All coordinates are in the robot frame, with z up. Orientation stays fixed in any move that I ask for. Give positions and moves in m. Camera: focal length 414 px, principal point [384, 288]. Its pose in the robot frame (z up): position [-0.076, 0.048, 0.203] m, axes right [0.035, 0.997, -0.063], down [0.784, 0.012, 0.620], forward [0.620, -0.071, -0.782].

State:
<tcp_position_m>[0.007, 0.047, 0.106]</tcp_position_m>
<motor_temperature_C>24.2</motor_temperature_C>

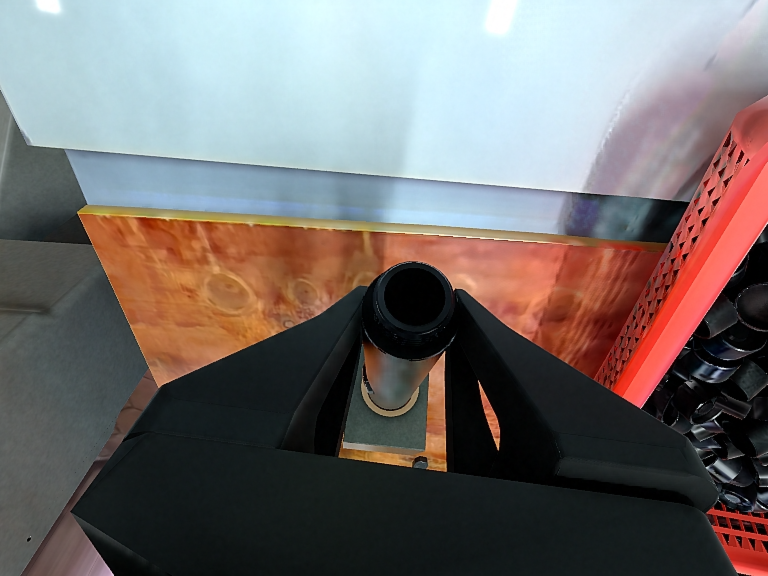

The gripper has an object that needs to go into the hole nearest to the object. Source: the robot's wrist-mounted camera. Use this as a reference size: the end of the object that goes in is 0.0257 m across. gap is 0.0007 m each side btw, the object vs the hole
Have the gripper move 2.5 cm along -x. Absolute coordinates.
[-0.018, 0.047, 0.106]

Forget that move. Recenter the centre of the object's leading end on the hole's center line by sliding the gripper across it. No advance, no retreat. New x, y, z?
[0.007, 0.047, 0.106]
